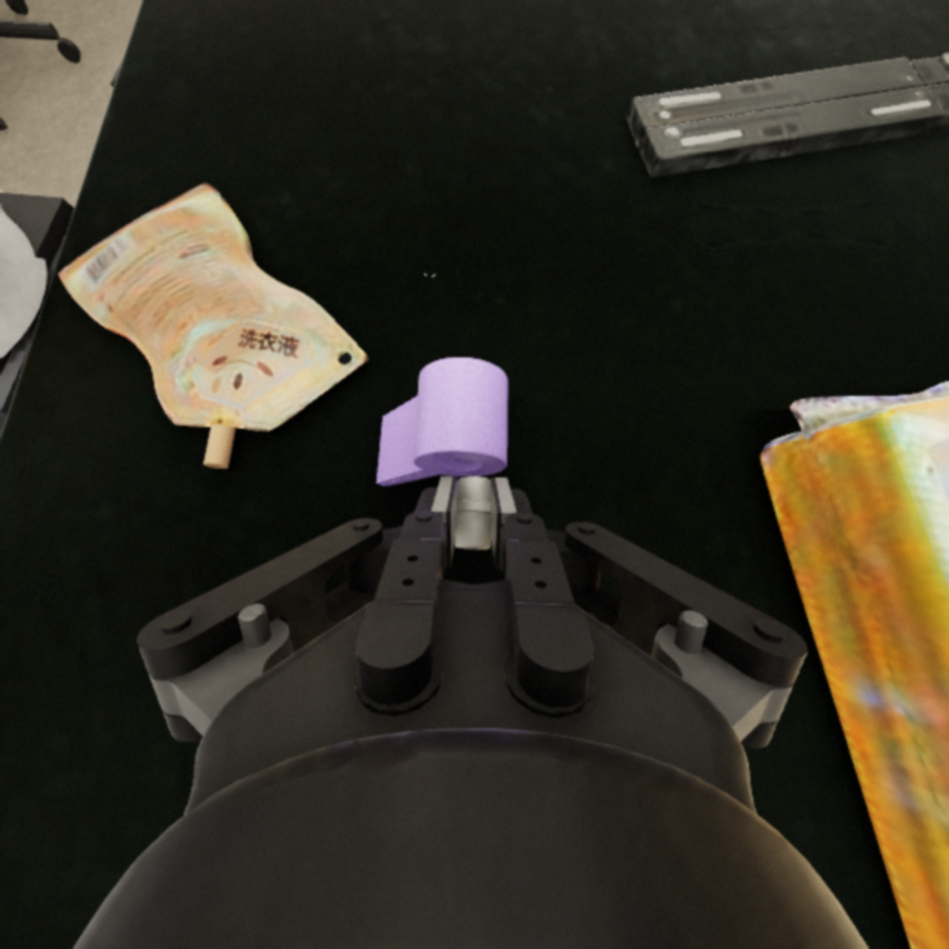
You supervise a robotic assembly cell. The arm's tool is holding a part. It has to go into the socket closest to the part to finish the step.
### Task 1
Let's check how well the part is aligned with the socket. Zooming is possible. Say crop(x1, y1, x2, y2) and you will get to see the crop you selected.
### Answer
crop(420, 430, 570, 580)
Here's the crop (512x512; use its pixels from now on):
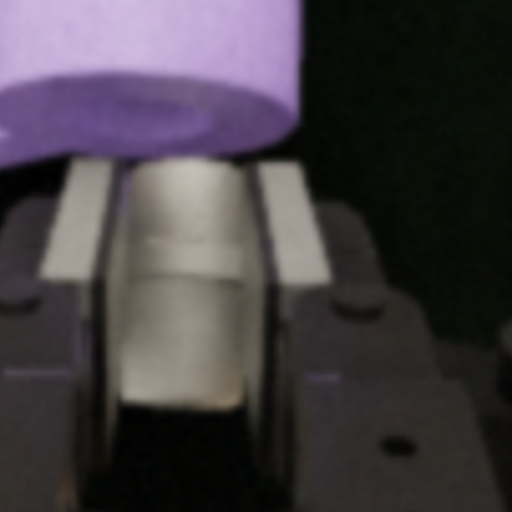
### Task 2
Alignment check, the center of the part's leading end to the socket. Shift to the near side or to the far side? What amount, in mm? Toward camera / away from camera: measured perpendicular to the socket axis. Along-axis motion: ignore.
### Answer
Can't tell exactly from this view: somewhere between 9.0 mm to the near side and 2.0 mm to the far side. I'd look again from closer, or from another side.
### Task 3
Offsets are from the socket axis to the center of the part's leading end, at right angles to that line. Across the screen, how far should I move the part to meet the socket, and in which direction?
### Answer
6.7 mm to the left
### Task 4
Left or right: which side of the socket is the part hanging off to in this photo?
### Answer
right
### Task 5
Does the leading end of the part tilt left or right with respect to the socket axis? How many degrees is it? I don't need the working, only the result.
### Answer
0 degrees
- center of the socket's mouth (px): (138,120)
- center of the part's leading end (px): (188,171)
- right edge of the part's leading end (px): (246,173)
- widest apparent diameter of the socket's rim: 152 px
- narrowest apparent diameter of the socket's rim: 41 px
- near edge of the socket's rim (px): (137,98)
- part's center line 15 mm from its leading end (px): (184,285)
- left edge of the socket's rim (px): (61,118)
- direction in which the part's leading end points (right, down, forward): [0.03, -0.96, 0.26]
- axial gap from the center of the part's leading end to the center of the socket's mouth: 6.2 mm
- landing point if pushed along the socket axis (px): (189,126)
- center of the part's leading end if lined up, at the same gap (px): (136,166)
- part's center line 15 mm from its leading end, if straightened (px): (185,285)
